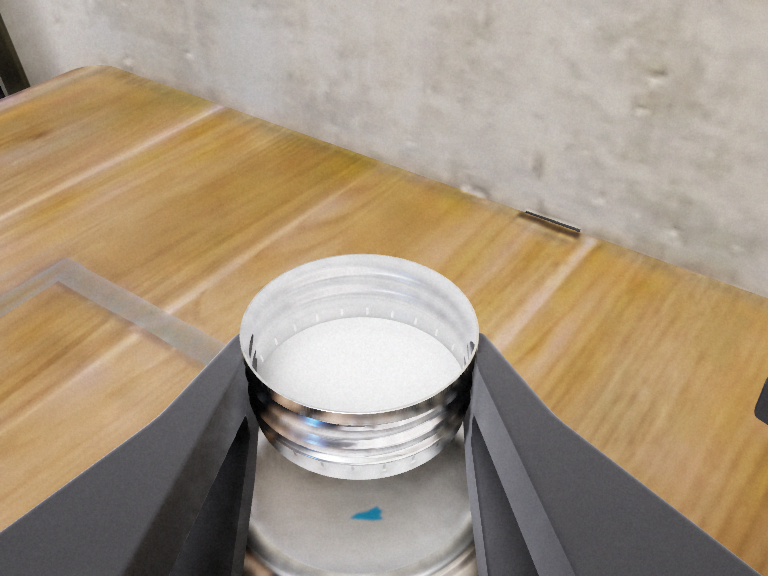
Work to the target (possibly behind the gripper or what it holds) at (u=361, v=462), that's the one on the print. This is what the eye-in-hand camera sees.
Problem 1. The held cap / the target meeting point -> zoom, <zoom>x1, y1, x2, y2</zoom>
<zoom>120, 186, 510, 576</zoom>
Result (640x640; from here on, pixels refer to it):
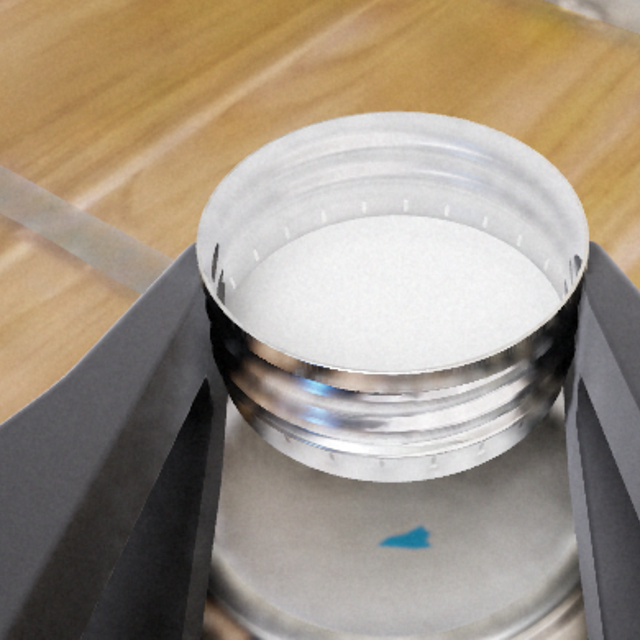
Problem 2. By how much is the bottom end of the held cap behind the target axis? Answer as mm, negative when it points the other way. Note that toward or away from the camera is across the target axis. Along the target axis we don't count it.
3
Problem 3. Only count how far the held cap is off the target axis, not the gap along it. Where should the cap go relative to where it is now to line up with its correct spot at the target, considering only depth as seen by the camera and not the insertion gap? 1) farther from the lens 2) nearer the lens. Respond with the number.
2
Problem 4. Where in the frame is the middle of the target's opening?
x=396, y=454
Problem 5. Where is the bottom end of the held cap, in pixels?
x=395, y=345
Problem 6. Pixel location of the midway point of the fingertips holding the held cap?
x=395, y=283
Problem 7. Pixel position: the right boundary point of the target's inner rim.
x=592, y=441
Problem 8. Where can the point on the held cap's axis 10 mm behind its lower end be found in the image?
x=394, y=277
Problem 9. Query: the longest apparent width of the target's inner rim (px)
396
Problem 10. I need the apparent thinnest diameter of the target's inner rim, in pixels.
319
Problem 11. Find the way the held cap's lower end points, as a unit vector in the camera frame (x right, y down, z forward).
[0.00, 0.78, 0.63]
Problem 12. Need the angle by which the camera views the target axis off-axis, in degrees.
38
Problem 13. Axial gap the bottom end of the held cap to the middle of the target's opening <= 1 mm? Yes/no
no
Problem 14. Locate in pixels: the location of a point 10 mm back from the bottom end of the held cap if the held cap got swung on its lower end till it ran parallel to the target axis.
x=392, y=278
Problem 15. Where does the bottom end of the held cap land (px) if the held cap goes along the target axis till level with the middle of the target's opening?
x=400, y=434
